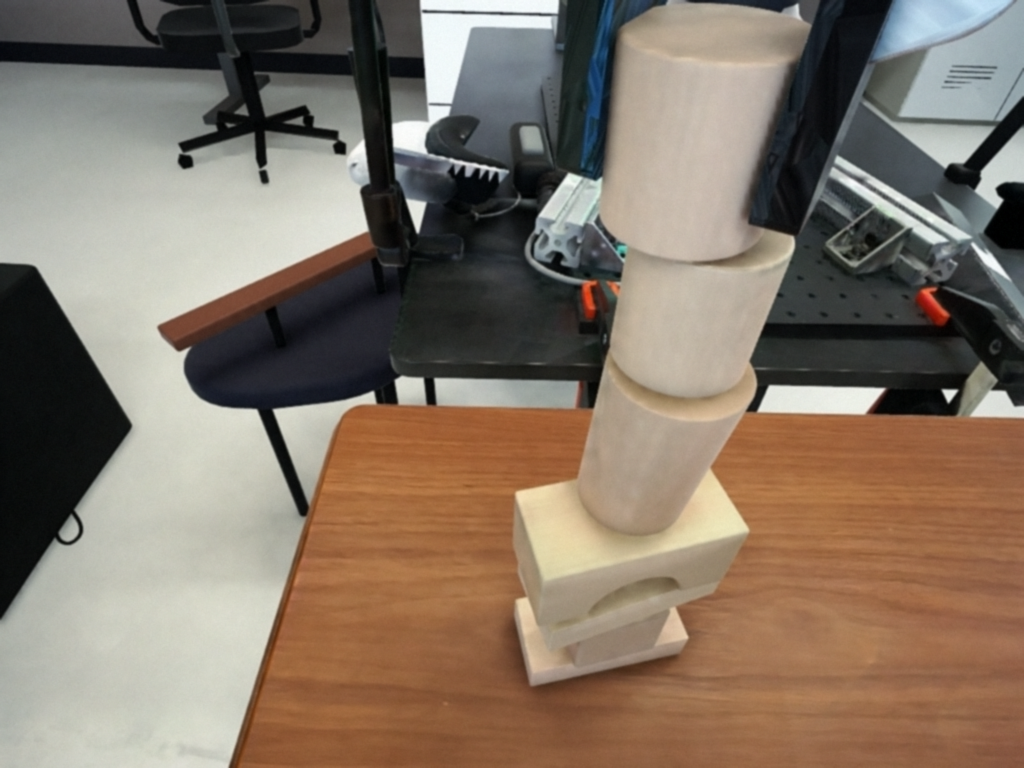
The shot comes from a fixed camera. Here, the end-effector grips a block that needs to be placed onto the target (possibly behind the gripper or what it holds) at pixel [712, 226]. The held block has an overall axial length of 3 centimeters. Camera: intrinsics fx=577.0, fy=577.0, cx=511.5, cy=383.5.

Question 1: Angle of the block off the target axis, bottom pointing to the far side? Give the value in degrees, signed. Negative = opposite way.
3.4
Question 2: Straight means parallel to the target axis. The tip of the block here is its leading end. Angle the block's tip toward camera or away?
toward
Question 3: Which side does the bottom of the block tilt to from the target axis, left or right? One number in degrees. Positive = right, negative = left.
0.6
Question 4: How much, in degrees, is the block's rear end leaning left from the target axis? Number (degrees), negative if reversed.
0.6
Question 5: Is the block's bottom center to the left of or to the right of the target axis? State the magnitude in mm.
6.0 mm left
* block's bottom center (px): (679, 217)
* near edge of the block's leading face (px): (665, 260)
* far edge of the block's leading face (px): (690, 180)
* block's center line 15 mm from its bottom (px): (698, 132)
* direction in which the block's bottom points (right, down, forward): [0.01, 0.69, 0.72]
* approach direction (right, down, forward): [-0.02, 0.73, 0.69]
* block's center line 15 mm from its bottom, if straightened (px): (699, 131)
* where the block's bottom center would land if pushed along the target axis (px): (677, 224)
